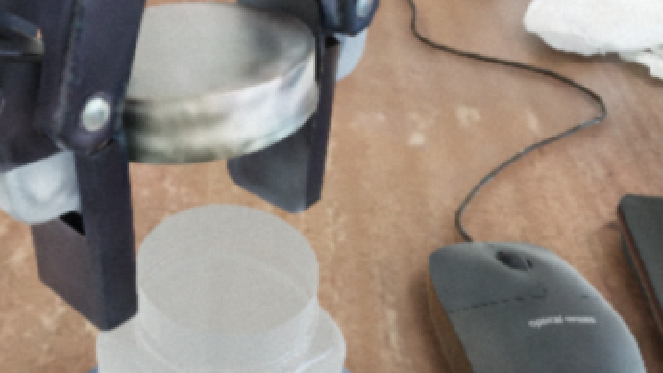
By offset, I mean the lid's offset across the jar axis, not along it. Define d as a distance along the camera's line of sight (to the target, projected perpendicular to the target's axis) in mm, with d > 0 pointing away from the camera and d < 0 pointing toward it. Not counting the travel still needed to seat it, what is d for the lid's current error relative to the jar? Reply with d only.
7.1

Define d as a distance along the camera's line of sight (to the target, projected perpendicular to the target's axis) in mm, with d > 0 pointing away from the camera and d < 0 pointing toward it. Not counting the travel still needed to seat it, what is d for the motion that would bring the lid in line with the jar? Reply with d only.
-7.1

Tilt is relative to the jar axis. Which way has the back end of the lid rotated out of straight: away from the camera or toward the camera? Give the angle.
Away from the camera, 6.8°

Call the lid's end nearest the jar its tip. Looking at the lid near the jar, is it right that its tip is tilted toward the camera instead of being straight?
Yes

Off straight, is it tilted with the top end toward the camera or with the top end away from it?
Top away

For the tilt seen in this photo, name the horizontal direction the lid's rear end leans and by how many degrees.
Left, 6.6°

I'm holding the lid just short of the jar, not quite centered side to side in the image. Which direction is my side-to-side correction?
Rightward.

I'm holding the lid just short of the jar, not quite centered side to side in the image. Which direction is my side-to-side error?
Leftward.
